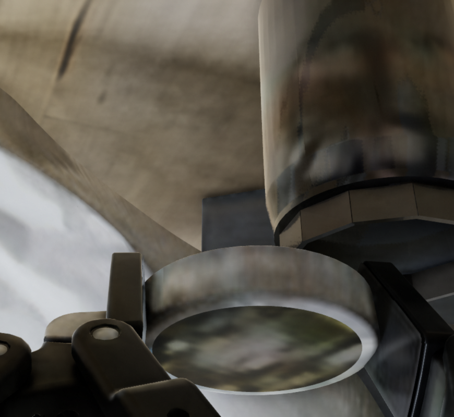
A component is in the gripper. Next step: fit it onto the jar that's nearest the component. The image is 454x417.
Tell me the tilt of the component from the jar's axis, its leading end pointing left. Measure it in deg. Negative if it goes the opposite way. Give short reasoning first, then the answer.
Leading end at [250, 306]
10 mm back along its center line: [253, 345]
If it were straight, that would be at [252, 347]
The difference has a component of 1.6 px right
At about 4.46 px/mm, that's 1.6 / 4.46 = 0.4 mm
Its tail end leans asin(0.4 / 10) = 2° that way, so its leading end points left
=> 2
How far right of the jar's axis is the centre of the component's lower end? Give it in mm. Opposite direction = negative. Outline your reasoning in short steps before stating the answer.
Leading end at [250, 306], jar at [388, 267]
Gap along the axis ≈ 9.3 mm
Pushed straight on, it lands at [249, 270]
Its miss has a component of 138.2 px left
Scale that way ≈ 4.38 px/mm
Offset = 138.2 / 4.38 = 31.6 mm
=> -31.6
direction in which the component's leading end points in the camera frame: [0.06, -0.81, 0.58]
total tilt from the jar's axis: 5°
